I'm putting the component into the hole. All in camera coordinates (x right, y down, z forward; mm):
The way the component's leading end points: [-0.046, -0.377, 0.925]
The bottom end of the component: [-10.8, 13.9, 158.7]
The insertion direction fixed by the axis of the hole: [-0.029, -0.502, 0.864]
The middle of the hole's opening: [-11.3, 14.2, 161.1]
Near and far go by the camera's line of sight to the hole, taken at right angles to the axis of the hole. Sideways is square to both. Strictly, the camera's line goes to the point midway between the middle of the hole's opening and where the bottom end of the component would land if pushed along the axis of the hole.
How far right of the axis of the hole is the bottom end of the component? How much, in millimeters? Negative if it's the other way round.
0.3
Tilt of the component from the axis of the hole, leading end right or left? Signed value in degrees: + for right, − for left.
0
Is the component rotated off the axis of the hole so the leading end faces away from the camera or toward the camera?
away
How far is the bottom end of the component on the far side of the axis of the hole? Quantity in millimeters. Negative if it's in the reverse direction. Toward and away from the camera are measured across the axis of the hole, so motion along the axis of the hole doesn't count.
-1.6
